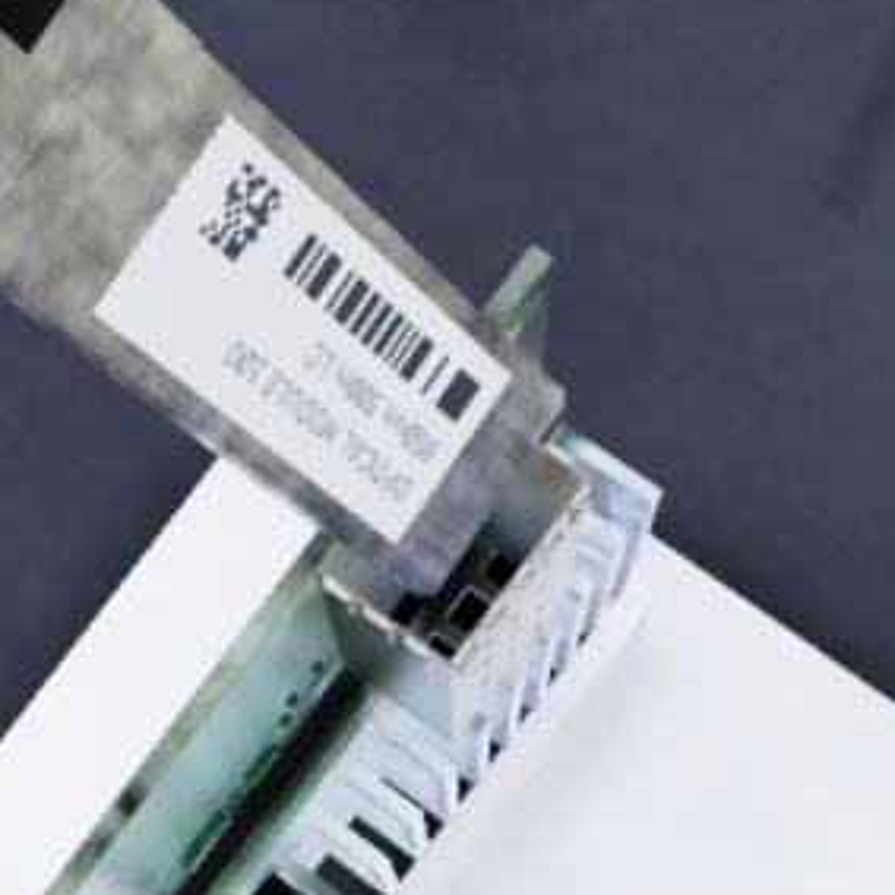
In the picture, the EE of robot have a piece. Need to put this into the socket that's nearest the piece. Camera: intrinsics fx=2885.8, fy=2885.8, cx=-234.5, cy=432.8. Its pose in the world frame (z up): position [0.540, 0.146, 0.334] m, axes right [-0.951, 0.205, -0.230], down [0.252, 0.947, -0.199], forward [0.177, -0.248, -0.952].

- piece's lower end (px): (445, 468)
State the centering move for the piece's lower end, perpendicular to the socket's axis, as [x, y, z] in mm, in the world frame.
[-0.2, 0.1, 0.0]
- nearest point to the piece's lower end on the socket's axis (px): (450, 469)
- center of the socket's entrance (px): (451, 525)
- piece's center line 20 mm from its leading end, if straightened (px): (443, 392)
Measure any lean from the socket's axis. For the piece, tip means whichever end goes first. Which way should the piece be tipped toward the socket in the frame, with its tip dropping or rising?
rising
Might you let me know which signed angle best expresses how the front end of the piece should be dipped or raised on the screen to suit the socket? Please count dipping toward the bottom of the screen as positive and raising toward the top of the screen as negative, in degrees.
-12°
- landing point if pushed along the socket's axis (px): (447, 524)
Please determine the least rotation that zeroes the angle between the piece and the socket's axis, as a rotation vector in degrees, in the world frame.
[-17, -20, 0]
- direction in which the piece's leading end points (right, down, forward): [0.59, 0.36, 0.72]
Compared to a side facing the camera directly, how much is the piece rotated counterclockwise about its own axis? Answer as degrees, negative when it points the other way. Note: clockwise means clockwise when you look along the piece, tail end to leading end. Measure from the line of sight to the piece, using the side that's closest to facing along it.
8
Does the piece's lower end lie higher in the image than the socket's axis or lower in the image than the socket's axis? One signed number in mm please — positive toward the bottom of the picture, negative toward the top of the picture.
-0.1
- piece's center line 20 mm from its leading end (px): (279, 329)
